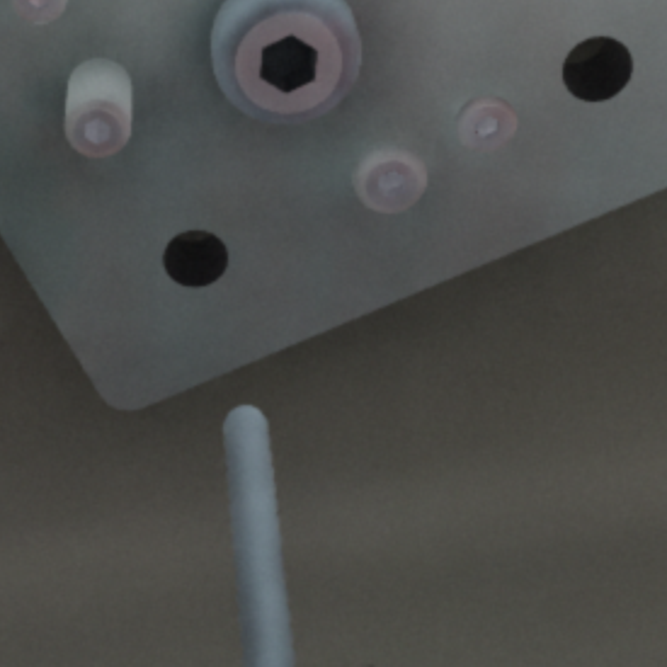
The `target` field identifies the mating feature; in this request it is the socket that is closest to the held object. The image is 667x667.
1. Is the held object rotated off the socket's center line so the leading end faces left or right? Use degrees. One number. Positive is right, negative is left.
0
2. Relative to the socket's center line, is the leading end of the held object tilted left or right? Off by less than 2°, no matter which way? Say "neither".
neither
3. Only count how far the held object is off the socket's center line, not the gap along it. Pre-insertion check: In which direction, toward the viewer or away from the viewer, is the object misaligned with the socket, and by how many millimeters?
Toward the viewer, 2 mm
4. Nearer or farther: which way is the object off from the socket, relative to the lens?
Nearer
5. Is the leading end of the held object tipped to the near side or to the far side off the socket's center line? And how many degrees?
near side, 1°
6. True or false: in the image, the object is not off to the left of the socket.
True
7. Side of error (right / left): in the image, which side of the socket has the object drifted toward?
Right
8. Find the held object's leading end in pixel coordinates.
(244, 421)
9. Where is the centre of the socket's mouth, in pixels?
(195, 259)
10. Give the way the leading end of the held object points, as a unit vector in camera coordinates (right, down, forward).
[-0.04, -0.46, 0.89]
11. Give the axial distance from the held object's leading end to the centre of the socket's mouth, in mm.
30 mm
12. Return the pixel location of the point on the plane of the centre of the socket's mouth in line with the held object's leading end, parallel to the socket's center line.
(227, 233)
